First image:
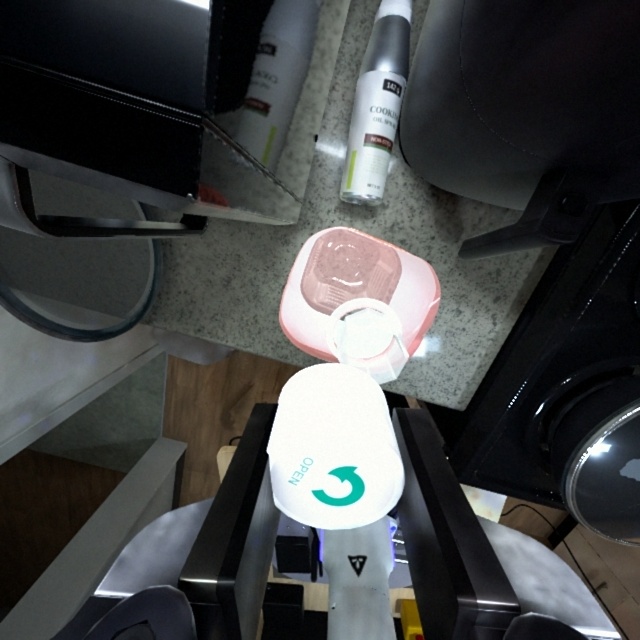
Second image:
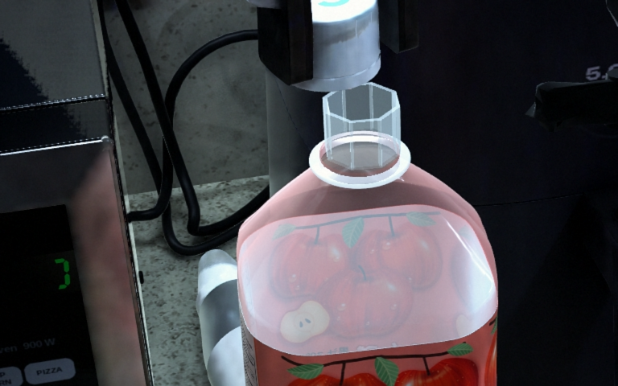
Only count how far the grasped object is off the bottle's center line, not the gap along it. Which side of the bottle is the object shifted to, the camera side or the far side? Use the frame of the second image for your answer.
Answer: The camera side, 12.3 mm.
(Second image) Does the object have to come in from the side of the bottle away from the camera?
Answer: No
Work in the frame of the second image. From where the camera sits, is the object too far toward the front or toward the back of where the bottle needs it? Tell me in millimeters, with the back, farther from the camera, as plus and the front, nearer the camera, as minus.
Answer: -12.3 mm
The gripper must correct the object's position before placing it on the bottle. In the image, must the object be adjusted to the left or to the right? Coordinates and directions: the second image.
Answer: To the right
